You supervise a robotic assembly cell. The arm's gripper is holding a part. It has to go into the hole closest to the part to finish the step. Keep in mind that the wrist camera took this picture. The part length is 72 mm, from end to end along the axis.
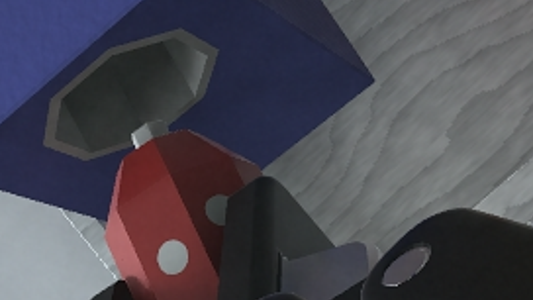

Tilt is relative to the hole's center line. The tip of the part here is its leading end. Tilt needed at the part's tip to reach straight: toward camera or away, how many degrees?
Away, 5°
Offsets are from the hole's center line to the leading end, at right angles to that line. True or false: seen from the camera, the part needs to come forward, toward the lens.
True
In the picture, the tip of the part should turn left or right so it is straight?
left
